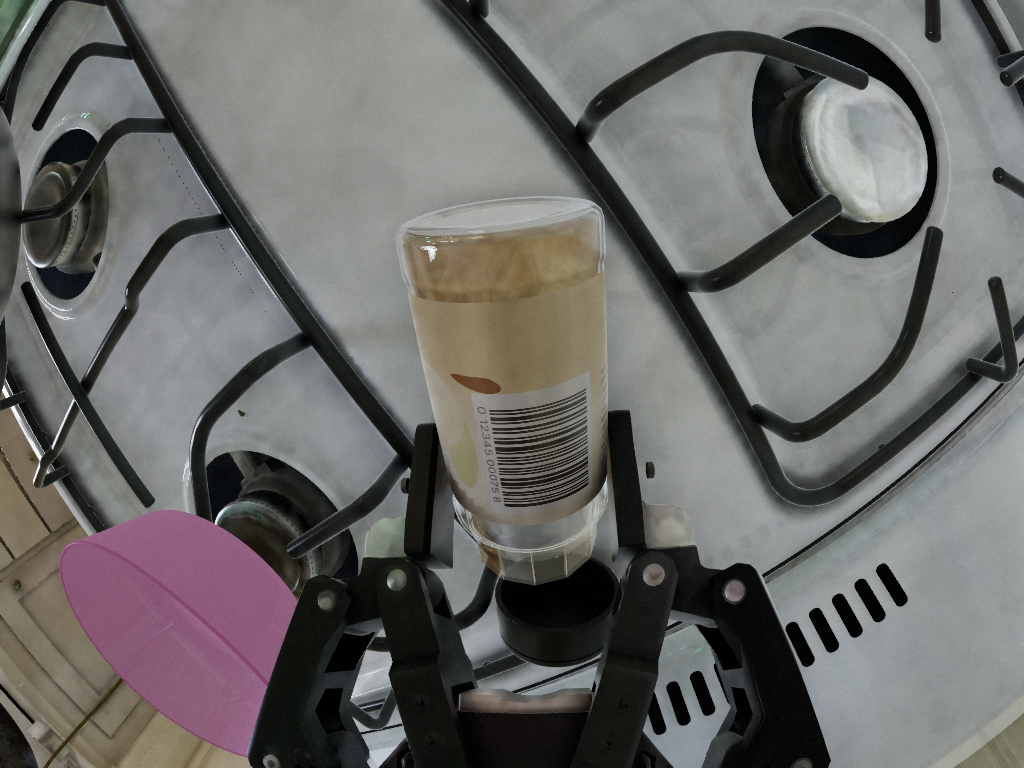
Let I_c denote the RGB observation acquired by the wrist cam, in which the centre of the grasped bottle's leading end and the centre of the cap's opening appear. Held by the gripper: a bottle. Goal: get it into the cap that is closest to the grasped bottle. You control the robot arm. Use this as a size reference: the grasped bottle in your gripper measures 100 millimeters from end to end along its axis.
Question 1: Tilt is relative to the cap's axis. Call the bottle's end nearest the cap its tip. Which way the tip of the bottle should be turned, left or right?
It should be turned to the left.
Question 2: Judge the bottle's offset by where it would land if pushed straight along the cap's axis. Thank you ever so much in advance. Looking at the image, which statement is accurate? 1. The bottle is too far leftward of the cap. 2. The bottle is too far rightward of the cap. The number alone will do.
1
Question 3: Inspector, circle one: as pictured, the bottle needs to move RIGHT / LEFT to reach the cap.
Right
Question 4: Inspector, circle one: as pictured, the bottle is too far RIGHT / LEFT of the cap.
Left
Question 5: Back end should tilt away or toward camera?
away
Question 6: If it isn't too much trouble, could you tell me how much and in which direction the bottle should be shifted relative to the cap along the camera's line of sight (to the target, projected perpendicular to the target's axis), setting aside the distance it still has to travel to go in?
2.2 mm away from the camera
